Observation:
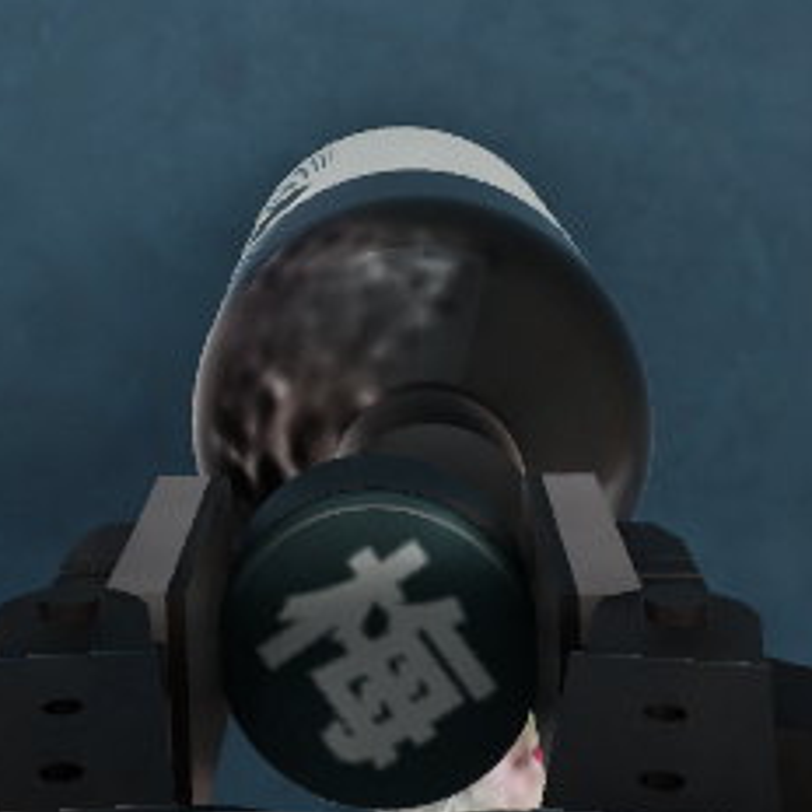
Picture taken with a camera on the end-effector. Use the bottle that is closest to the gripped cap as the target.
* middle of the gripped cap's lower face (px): (378, 601)
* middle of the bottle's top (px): (432, 526)
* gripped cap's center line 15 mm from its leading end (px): (377, 654)
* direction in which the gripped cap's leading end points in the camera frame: [0.10, -0.03, 0.99]
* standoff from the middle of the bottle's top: 32.6 mm
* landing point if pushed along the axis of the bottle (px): (377, 509)
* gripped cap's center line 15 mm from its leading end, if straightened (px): (379, 656)
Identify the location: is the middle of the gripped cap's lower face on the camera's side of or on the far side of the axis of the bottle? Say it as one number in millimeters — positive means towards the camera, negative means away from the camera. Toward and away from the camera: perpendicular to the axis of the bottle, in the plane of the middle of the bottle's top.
2.3
